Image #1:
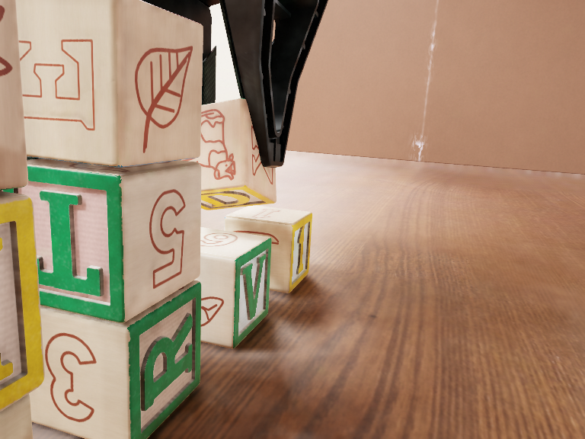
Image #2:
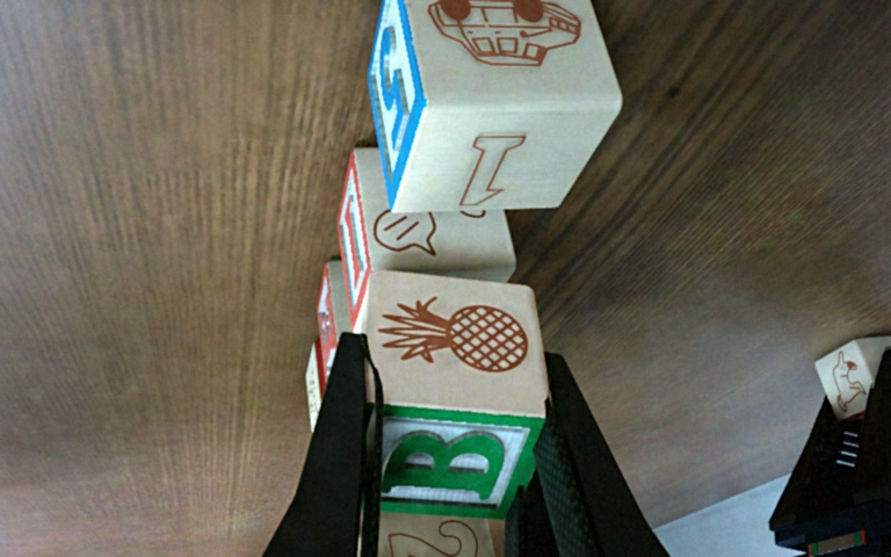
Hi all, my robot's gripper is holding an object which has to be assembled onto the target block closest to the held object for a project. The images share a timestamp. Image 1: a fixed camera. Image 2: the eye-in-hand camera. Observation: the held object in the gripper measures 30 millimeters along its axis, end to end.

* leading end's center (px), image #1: (224, 199)
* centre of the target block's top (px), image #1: (215, 240)
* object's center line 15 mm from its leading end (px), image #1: (223, 159)
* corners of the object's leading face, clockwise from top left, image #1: (163, 195), (246, 185), (278, 203), (206, 211)
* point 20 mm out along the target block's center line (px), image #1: (216, 180)
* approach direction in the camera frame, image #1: [-0.05, 0.97, 0.22]
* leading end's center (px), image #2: (439, 333)
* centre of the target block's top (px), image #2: (431, 303)
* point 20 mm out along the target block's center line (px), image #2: (447, 394)
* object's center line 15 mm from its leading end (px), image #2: (442, 395)
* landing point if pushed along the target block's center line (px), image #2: (429, 278)
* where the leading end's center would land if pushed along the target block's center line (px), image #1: (223, 231)
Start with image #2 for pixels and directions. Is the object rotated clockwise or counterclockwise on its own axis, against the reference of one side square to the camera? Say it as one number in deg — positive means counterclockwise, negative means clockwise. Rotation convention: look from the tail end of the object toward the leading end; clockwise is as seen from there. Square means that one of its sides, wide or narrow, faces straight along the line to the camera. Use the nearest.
-11.3
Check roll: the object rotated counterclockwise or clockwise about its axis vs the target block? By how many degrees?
0.7° counterclockwise
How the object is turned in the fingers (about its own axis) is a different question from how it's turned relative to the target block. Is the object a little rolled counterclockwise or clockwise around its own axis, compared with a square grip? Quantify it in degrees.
3.3° counterclockwise
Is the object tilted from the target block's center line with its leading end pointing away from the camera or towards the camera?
away
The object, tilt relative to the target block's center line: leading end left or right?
right
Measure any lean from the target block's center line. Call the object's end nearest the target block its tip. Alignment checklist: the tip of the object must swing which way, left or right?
left
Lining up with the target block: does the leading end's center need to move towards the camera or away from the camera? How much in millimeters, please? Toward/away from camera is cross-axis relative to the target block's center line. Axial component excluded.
12 mm away
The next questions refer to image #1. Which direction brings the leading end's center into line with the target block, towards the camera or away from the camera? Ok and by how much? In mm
12 mm towards
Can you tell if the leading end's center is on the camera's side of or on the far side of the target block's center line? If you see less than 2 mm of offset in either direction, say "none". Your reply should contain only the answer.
far side
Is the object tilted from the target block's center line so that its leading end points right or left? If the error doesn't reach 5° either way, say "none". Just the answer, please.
none
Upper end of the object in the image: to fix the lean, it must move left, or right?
right
